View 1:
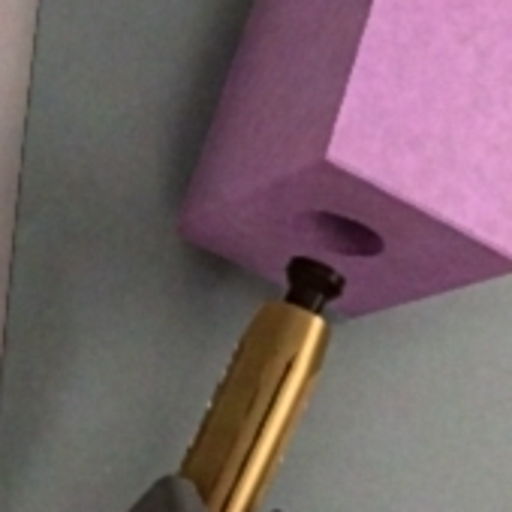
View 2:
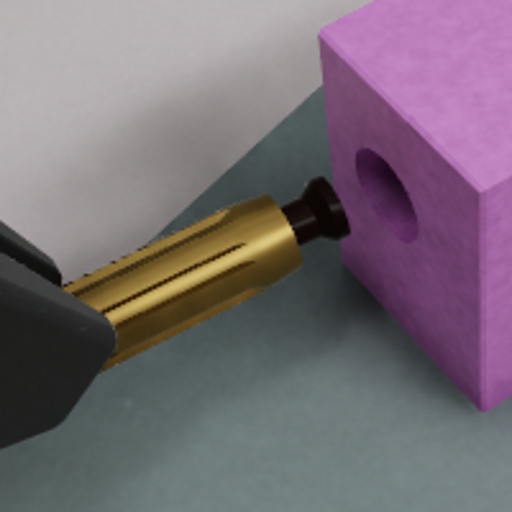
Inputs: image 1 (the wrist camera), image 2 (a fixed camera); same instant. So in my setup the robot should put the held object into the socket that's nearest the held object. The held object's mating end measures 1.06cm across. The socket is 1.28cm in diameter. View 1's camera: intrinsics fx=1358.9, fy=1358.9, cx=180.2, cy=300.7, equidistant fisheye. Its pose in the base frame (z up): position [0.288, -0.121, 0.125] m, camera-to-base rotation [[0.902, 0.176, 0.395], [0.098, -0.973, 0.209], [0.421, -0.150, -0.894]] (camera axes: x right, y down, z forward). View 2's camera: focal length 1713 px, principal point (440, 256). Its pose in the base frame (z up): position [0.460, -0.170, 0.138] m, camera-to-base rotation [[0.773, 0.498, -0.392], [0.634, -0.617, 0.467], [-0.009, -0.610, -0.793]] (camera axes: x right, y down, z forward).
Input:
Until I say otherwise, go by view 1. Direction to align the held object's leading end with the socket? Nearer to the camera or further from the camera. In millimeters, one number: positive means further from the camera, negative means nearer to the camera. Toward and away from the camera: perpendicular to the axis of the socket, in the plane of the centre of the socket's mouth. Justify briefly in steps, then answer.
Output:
View 1: leading end at (318, 270), socket at (336, 234)
View 2: leading end at (335, 204), socket at (386, 195)
Let g be the gap along the axis, d the offset away from view 1's camera, and s the offset to the right in view 1
s ≈ -0.8 mm
In view 1 it looks 5.0 mm out along the axis: 0.93 g + 0.37 d = 5.0
In view 2 it looks -2.0 mm across the axis (down is positive): 0.87 d + 0.49 s = -2.0
Solving: g = 6.1 mm, d = -1.8 mm
=> 1.8
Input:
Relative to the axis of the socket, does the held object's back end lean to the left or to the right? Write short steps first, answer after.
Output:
Leading end at (318, 270)
30 mm back along its center line: (218, 489)
If it were straight, that would be at (246, 500)
The difference has a component of 30.2 px to the left
At about 8.51 px/mm, that's 30.2 / 8.51 = 3.5 mm
Its back end leans asin(3.5 / 30) = 7° that way, so its leading end points to the right
=> left
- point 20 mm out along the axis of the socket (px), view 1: (291, 380)
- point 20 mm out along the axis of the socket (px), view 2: (244, 277)
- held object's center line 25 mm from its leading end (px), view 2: (142, 299)
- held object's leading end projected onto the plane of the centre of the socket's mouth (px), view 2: (378, 180)
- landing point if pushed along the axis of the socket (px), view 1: (331, 227)
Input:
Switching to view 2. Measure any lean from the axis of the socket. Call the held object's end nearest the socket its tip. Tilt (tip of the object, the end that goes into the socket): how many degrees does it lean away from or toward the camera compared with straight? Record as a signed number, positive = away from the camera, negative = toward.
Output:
-6°
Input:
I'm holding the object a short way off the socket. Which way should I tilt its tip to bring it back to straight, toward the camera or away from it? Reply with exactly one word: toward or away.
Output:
away
